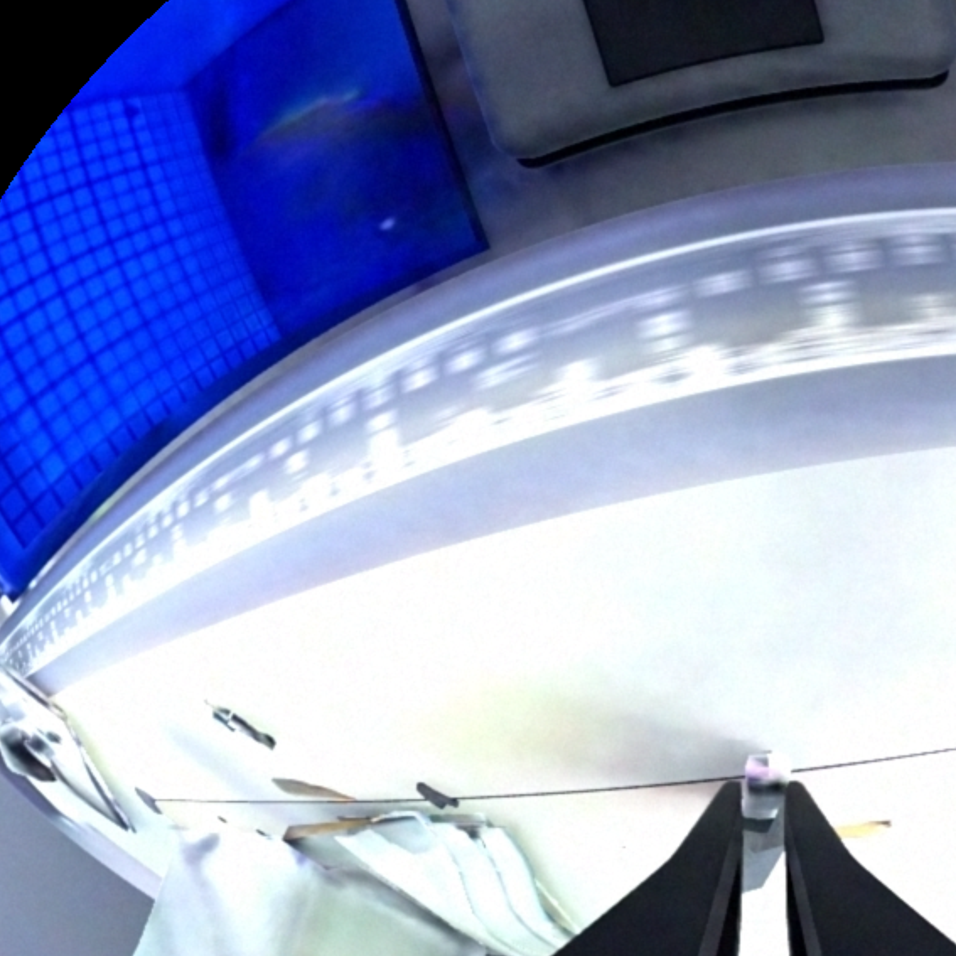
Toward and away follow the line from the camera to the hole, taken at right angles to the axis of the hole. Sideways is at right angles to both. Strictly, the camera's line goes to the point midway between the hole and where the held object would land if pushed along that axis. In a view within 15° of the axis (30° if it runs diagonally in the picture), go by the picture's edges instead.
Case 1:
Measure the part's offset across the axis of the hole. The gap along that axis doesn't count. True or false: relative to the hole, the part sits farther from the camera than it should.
True

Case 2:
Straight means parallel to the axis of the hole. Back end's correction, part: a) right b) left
a

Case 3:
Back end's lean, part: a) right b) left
b

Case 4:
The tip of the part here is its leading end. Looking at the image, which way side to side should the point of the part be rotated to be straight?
Left

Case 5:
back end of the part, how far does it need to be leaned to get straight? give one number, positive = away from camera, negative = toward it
+16°

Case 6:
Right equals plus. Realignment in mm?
1 mm
